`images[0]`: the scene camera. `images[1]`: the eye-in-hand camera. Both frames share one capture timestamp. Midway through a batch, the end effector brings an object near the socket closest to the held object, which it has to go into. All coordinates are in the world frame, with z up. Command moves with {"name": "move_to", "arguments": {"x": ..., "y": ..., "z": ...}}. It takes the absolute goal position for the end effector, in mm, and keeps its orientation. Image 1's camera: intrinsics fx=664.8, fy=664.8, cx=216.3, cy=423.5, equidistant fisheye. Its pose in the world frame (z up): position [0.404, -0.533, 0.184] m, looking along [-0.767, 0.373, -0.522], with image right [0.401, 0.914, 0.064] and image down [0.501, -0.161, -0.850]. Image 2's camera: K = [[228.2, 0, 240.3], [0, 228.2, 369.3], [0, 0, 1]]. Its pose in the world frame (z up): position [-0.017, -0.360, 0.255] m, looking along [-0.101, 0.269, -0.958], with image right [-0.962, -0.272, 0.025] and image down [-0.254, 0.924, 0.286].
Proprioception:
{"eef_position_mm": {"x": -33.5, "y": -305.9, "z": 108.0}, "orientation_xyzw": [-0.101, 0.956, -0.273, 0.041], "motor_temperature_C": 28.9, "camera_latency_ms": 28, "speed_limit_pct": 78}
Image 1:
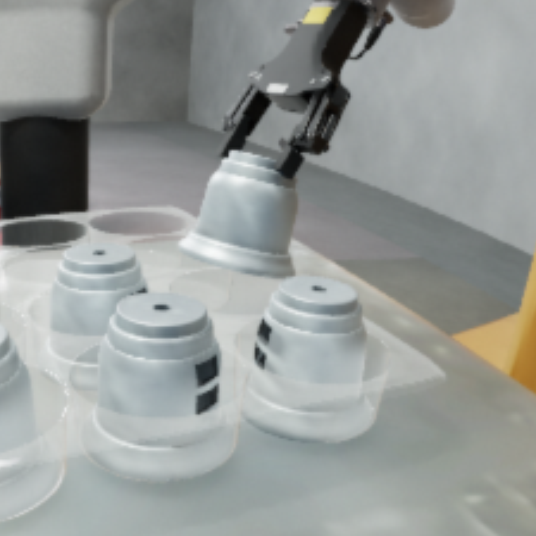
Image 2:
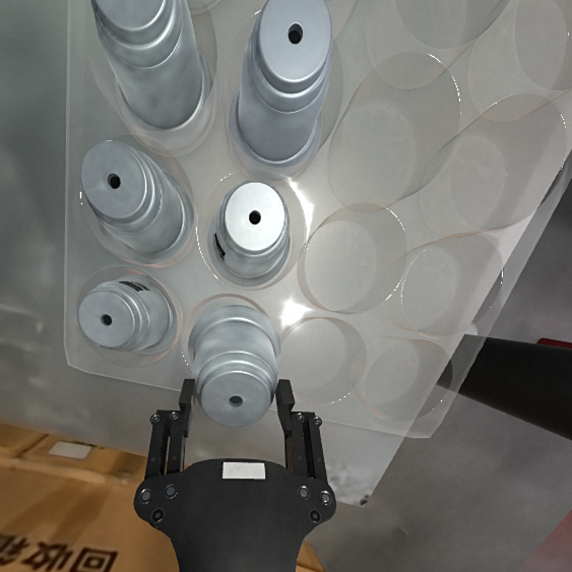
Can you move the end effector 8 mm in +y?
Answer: {"name": "move_to", "arguments": {"x": -33.5, "y": -297.9, "z": 108.0}}
